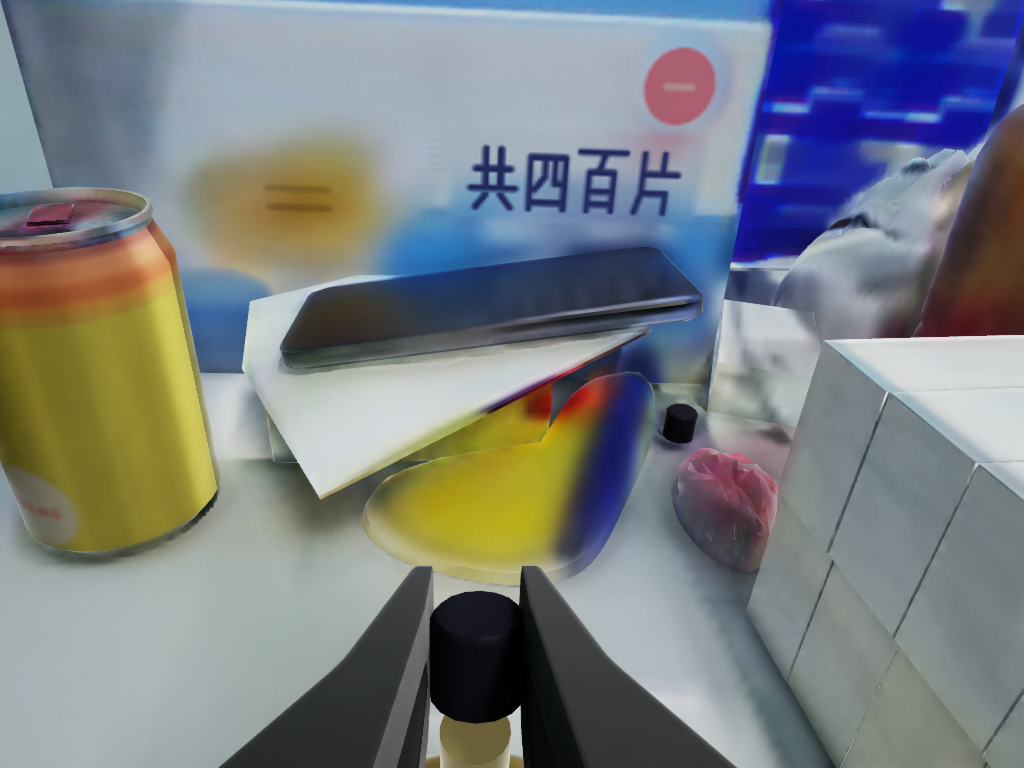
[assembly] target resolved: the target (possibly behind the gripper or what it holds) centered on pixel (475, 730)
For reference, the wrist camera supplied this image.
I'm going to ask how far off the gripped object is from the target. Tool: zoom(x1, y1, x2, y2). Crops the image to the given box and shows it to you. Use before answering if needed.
zoom(360, 528, 600, 768)
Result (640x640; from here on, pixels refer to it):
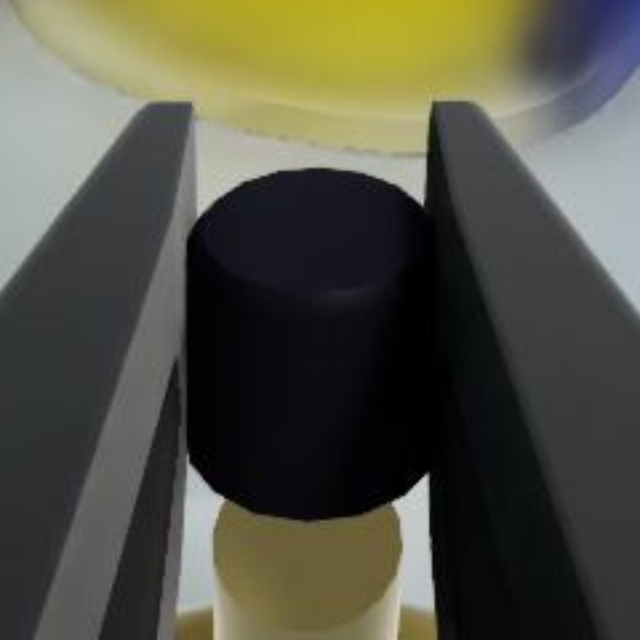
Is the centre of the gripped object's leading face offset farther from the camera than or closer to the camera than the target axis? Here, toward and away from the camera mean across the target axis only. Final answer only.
farther
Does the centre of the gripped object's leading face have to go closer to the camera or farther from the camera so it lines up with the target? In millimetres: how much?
1.7 mm closer
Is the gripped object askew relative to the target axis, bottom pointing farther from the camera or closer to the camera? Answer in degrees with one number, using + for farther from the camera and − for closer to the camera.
-16
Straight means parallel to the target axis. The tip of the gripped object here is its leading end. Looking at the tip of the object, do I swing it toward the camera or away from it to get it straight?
Away
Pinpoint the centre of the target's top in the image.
(307, 539)
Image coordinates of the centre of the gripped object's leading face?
(313, 439)
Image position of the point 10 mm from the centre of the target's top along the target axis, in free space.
(310, 430)
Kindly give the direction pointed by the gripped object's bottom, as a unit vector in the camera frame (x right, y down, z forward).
[-0.03, 0.98, 0.22]
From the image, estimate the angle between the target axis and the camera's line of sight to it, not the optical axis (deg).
34
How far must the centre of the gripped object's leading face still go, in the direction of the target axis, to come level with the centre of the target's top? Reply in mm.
7.0 mm
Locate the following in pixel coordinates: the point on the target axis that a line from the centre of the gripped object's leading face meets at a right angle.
(309, 464)
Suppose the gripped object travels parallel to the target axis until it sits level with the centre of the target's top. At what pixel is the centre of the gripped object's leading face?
(311, 514)
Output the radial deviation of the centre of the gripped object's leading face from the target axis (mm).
1.7
